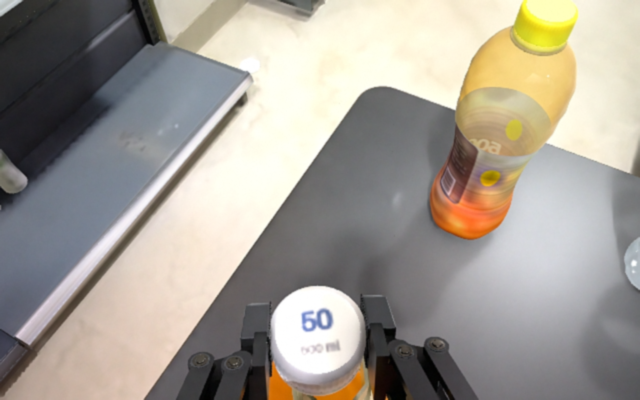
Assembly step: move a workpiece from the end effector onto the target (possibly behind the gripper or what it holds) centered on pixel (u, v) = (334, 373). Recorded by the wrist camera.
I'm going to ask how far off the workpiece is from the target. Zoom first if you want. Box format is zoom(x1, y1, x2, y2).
zoom(230, 230, 400, 400)
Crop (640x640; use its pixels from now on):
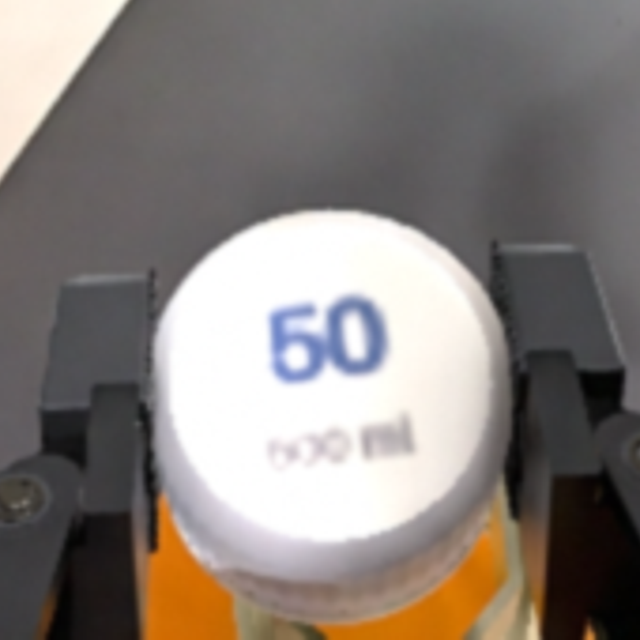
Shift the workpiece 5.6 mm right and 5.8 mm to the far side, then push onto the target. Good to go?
Not yet. That move goes the wrong way. Move the workpiece 5.6 mm right and 5.8 mm to the near side. Then slide it straight on.
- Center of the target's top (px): (392, 539)
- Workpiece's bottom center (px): (330, 445)
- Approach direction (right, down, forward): [0.02, 0.55, 0.83]
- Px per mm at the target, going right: 10.2
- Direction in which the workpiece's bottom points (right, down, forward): [0.00, 0.54, 0.84]
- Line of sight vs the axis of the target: 14°
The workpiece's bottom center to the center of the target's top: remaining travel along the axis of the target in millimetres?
Unclear when looking along the axis: about 6 to 27 mm. A side view would settle it.
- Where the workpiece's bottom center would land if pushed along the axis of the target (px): (333, 481)
